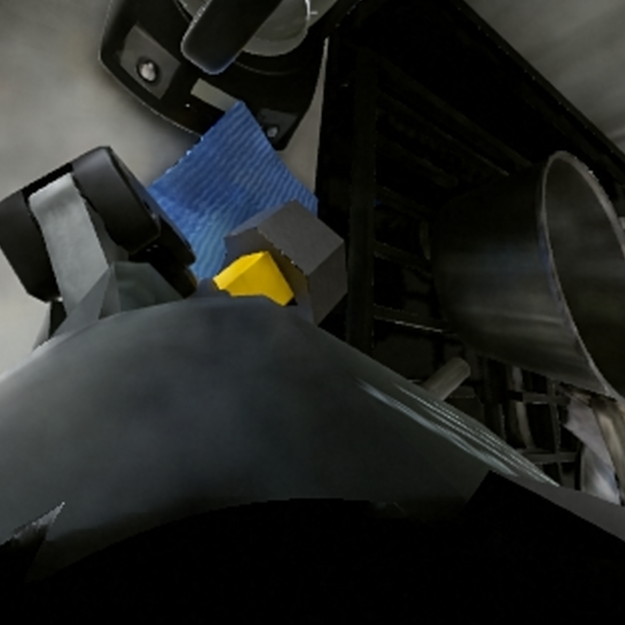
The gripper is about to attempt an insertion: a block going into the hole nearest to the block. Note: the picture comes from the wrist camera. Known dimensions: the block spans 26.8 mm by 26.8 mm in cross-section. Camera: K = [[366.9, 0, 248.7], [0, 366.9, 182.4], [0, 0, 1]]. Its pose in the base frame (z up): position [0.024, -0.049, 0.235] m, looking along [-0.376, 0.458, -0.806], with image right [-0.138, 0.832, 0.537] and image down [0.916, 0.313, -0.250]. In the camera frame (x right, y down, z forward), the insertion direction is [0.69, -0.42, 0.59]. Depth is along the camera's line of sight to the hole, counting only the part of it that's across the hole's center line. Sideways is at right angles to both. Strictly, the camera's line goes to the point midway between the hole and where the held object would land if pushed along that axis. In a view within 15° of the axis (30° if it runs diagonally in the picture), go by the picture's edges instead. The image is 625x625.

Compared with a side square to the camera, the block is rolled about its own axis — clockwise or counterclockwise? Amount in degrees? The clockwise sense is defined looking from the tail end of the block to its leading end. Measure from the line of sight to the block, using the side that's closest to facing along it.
17° clockwise
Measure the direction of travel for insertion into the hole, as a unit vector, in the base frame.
[-0.70, 0.71, 0.00]
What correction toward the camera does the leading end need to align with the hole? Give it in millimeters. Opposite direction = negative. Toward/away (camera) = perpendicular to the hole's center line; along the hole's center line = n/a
-5.4
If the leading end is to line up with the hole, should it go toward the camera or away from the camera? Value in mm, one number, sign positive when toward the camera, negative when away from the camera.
-5.4
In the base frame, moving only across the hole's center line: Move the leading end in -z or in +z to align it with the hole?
-z
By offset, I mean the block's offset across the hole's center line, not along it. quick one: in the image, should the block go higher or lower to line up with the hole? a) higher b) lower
b
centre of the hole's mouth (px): (265, 280)
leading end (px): (267, 274)
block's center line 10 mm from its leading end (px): (254, 286)
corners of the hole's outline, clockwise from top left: (235, 258), (267, 251), (298, 305), (263, 305)
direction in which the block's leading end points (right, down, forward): [0.69, -0.43, 0.59]
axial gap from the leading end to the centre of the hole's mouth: 0.1 mm
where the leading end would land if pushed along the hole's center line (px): (267, 274)
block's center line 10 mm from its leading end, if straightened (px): (254, 285)
